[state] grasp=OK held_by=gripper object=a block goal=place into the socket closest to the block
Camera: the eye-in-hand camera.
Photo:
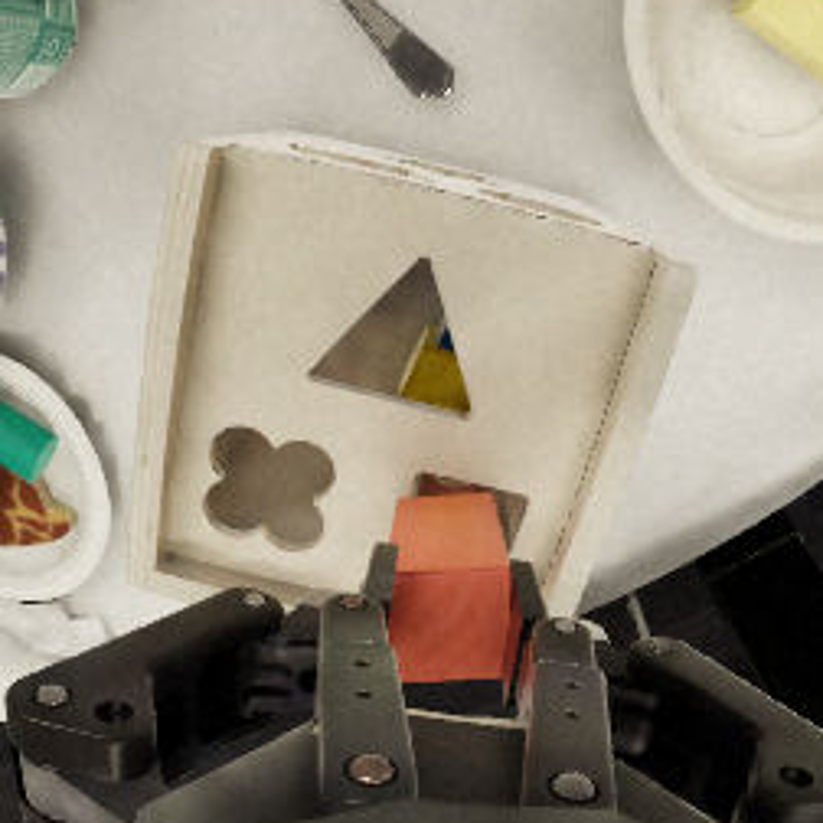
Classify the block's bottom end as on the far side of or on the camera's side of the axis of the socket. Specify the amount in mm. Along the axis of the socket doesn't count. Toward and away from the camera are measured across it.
Far side, 0.1 mm
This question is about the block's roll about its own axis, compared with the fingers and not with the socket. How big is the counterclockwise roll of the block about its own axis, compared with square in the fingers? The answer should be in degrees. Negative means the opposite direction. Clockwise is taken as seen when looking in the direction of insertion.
+11
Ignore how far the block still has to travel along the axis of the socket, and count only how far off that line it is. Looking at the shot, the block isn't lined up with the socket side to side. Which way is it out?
Left
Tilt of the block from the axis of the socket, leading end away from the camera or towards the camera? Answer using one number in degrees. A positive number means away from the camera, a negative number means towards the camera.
+11
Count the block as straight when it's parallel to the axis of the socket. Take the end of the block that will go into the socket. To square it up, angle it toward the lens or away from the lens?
Toward the lens
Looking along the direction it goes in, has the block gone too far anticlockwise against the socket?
Yes
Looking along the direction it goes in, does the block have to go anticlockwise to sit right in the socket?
No
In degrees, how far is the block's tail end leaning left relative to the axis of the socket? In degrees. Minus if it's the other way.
-1
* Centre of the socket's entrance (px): (459, 533)
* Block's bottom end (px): (447, 540)
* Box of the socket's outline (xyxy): [391, 470, 530, 589]
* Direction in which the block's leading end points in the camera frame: [-0.01, -0.16, 0.99]
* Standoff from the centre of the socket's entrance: 3.9 mm
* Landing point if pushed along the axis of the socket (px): (447, 533)
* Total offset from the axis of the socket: 3.5 mm
